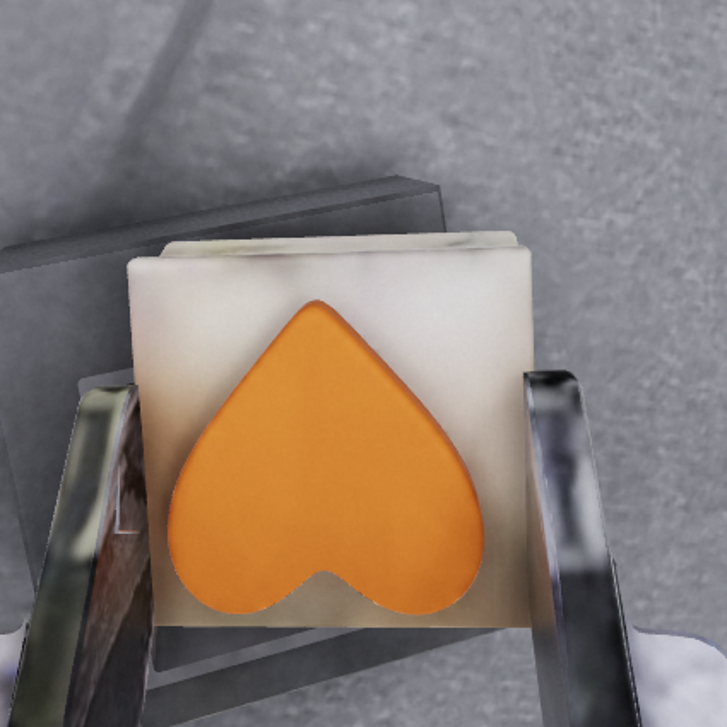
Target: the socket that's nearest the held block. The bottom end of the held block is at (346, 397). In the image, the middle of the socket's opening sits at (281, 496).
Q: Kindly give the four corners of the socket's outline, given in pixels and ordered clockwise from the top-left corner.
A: (96, 390), (405, 323), (447, 591), (154, 673)

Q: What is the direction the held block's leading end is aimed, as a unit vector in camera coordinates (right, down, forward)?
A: [0.08, -0.07, 0.99]

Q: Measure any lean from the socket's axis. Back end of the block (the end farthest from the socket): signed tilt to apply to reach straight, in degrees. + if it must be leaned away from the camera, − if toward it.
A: 6°

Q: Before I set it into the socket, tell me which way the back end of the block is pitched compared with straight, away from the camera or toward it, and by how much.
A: Toward the camera by 6°

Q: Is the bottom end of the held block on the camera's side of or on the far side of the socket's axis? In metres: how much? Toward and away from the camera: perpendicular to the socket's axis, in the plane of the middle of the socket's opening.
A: Camera's side, 0.019 m

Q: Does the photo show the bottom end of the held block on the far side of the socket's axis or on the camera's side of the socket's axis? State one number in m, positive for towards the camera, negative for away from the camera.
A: 0.019

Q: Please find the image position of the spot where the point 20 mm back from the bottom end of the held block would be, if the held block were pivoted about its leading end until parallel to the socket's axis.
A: (376, 450)

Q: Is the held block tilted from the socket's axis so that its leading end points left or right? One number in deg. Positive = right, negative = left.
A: 15

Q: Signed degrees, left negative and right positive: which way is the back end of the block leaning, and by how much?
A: -15°

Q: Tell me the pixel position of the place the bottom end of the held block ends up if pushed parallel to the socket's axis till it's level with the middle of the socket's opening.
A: (324, 360)

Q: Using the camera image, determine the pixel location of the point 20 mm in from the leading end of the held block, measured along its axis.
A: (331, 450)

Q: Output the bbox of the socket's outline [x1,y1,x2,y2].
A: [96, 323, 447, 673]

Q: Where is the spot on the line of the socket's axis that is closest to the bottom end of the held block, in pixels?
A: (296, 554)

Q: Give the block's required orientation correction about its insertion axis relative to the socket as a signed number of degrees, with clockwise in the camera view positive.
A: -7°

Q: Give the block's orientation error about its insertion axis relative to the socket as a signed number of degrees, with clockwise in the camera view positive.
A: 7°
